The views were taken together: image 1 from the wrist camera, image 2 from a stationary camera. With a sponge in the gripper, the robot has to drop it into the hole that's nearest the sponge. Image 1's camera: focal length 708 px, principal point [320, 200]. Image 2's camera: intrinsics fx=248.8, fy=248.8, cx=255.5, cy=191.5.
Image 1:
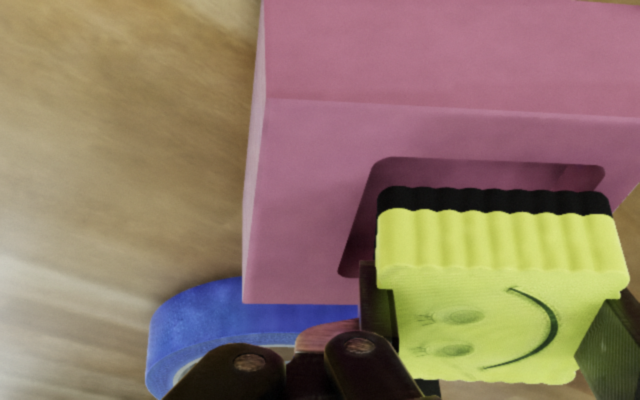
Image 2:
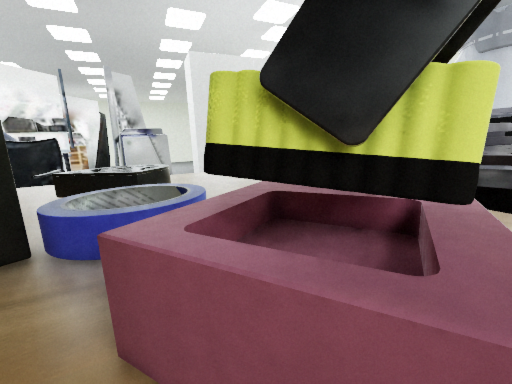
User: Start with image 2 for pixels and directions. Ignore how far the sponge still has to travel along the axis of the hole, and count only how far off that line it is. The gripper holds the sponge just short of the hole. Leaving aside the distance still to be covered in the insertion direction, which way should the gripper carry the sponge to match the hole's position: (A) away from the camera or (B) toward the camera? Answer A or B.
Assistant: A

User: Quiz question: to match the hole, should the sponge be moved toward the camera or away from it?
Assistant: Away from it

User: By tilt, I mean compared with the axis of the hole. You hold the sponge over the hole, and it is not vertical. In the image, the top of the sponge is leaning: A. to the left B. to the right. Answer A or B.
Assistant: B

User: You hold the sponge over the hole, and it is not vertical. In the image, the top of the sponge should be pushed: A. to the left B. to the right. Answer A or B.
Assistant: A

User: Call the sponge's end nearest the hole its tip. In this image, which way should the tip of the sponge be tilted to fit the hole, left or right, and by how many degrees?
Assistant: Right, 7 degrees

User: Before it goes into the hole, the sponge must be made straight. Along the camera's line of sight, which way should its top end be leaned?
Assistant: Toward the camera

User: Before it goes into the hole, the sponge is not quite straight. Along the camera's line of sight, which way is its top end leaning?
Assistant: Away from the camera

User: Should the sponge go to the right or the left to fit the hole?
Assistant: It should go to the left.

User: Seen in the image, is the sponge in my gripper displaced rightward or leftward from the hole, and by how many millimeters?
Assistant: Rightward, 2.9 mm

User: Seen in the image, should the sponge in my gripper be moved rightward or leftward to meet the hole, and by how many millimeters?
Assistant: Leftward, 2.9 mm
